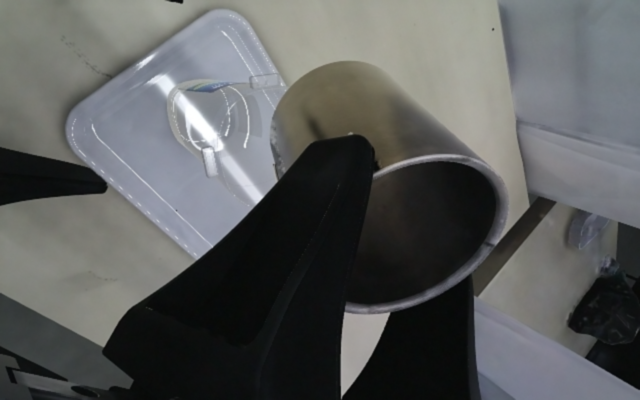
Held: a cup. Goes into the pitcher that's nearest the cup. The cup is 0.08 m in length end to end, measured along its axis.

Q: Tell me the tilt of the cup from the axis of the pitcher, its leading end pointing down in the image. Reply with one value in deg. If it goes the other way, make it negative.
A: -22
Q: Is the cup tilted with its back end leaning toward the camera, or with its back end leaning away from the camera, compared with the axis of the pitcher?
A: Toward
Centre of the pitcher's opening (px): [280, 150]
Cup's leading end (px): [340, 132]
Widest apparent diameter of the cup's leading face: 144 px
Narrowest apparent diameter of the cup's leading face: 122 px
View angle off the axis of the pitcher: 30 degrees
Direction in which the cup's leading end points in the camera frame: [-0.23, -0.61, 0.76]
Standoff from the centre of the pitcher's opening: 55.4 mm
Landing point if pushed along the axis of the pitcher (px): [287, 116]
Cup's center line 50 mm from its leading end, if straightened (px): [416, 155]
